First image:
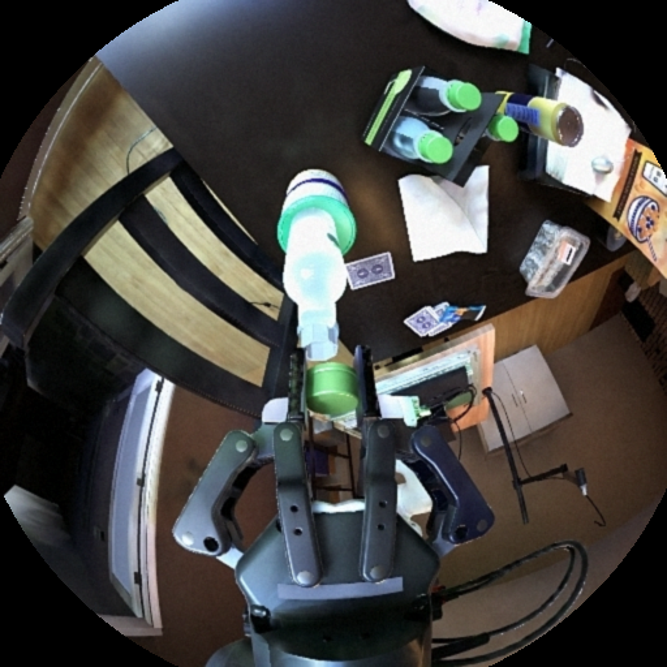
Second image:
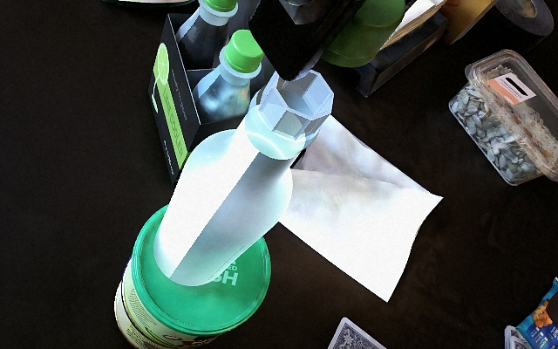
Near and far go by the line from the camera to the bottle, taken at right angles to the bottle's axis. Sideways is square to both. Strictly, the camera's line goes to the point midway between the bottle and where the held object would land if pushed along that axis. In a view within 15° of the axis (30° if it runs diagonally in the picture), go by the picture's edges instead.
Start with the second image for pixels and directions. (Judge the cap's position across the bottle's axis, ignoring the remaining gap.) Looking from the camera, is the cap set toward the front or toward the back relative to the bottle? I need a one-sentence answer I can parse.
It is set toward the back.
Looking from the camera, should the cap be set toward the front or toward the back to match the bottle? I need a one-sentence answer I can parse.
It should be set toward the front.
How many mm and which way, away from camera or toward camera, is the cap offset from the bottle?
6.5 mm away from the camera.
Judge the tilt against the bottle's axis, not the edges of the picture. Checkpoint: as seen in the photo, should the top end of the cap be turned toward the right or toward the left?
right
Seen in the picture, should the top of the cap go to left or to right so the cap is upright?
right
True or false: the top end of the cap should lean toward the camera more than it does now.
False
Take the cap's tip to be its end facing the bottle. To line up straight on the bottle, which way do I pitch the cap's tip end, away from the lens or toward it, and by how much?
Toward the lens, 3°
